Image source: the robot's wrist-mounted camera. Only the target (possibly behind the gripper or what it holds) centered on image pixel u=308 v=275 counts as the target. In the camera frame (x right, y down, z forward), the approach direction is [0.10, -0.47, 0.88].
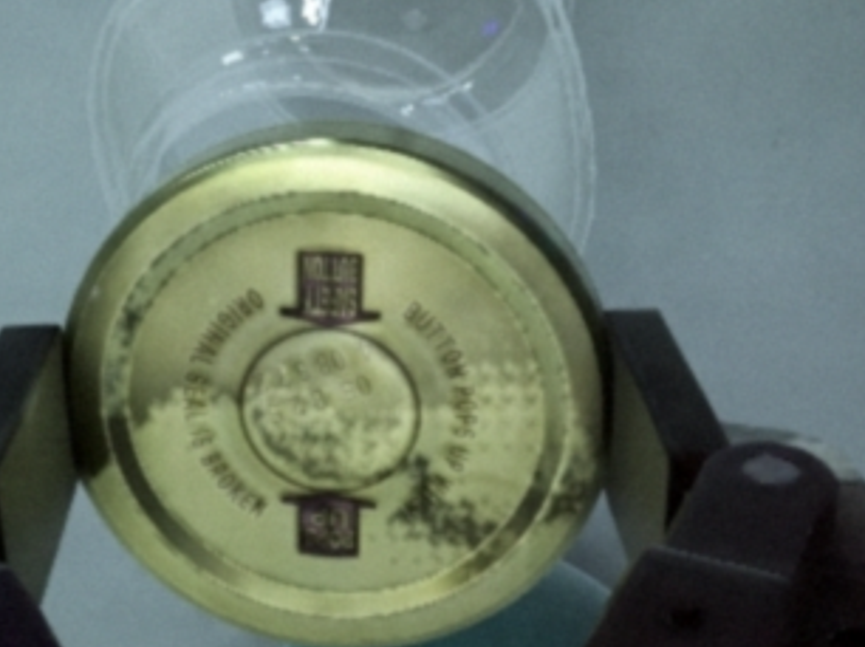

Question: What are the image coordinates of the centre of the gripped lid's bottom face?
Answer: (340,382)
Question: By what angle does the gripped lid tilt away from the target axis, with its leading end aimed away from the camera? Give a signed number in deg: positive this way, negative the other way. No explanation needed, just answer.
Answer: 8
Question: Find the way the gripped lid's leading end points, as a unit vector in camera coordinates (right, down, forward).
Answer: [0.11, -0.34, 0.93]
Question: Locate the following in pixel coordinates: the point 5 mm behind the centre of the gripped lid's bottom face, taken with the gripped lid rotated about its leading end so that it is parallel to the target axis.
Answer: (336,404)
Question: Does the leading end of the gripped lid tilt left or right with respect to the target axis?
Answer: right
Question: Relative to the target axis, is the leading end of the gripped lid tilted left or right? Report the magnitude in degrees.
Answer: 2° right
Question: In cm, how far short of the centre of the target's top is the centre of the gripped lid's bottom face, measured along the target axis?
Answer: 2.7 cm
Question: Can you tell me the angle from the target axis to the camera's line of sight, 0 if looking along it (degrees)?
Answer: 29
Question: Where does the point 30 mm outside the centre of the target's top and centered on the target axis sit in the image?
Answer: (276,388)
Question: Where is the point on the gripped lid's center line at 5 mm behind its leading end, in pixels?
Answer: (335,399)
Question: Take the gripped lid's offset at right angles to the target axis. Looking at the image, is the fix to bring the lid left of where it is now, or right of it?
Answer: The fix is to bring it left.
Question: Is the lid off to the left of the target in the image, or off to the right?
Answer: It's off to the right.
